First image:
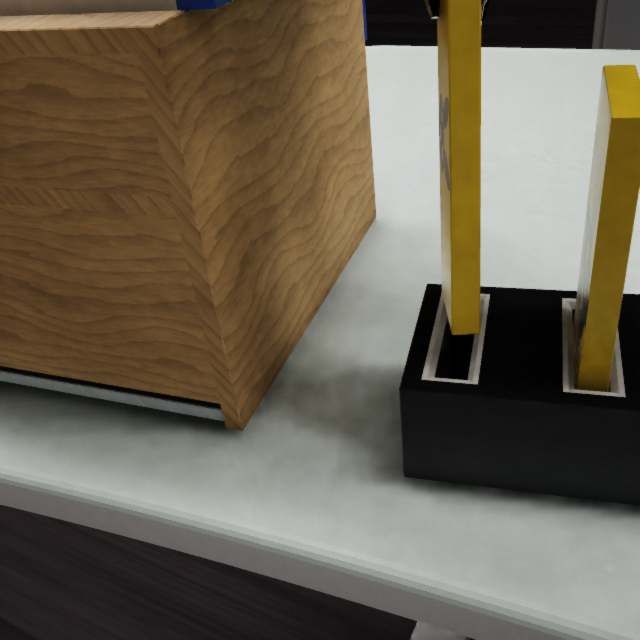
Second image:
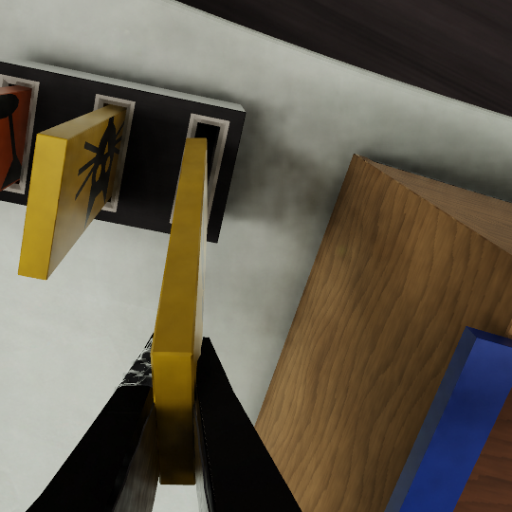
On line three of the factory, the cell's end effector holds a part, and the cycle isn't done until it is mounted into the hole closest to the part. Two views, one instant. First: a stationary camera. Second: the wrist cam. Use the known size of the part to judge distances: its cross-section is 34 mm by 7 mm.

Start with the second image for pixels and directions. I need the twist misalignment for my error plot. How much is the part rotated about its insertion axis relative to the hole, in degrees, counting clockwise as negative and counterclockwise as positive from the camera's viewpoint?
11°
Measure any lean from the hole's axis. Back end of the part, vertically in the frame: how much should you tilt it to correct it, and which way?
14°, up
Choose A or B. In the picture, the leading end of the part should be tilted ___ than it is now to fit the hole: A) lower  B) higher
A
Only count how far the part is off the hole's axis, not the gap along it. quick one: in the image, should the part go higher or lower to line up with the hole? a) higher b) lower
a
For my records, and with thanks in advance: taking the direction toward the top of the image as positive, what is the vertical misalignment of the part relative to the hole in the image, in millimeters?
-1.9 mm
